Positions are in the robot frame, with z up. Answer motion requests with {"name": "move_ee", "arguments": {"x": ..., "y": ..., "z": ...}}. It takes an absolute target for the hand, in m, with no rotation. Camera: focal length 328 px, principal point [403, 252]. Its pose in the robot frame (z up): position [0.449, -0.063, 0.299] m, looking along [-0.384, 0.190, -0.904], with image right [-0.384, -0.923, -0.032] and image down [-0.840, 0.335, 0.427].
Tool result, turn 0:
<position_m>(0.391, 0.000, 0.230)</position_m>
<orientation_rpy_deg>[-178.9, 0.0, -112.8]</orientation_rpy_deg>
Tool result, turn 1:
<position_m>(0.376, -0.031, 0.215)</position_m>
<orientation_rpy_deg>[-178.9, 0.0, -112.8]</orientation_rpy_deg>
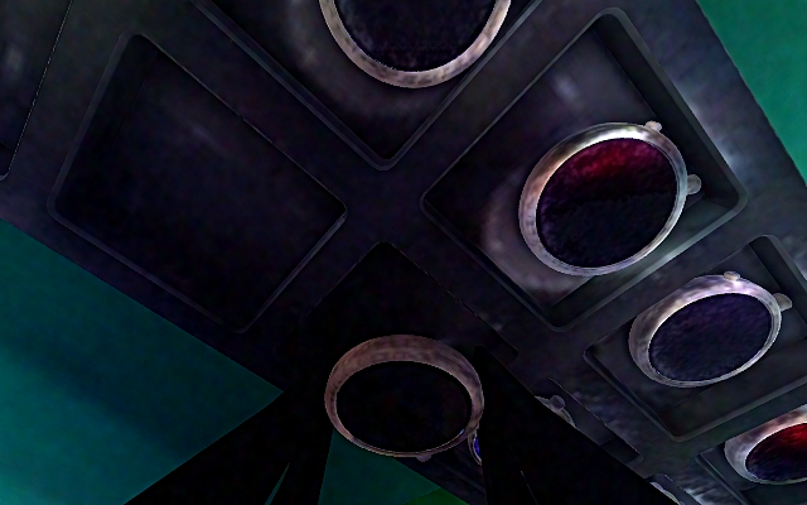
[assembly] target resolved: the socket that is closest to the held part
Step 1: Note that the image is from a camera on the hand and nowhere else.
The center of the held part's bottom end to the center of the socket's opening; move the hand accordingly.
{"name": "move_ee", "arguments": {"x": 0.376, "y": -0.027, "z": 0.200}}

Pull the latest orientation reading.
[-178.9, 0.0, -112.8]

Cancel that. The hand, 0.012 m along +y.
{"name": "move_ee", "arguments": {"x": 0.376, "y": -0.019, "z": 0.215}}

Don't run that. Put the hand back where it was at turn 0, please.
{"name": "move_ee", "arguments": {"x": 0.391, "y": 0.000, "z": 0.230}}
